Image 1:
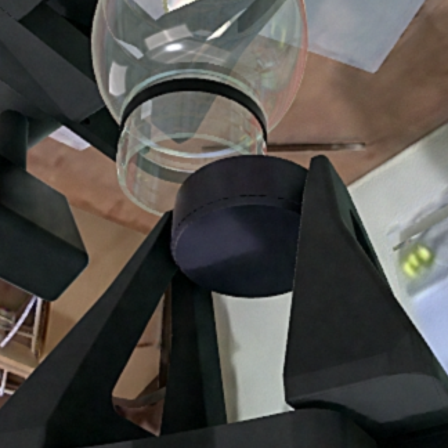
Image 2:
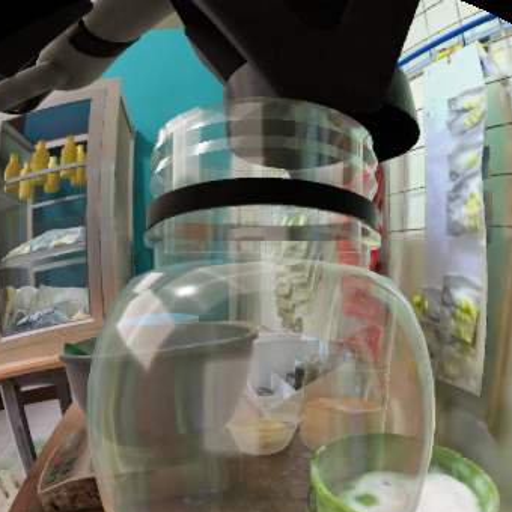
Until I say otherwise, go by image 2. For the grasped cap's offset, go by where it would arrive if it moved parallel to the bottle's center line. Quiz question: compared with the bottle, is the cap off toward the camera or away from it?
Away from it

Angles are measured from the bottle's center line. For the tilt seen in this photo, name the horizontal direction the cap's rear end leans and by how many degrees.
Left, 6.1°

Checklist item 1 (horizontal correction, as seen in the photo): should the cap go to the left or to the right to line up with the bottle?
Left

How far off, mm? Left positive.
-11.0 mm

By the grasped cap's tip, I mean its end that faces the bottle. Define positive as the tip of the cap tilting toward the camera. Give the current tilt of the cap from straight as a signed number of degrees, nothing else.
3.7
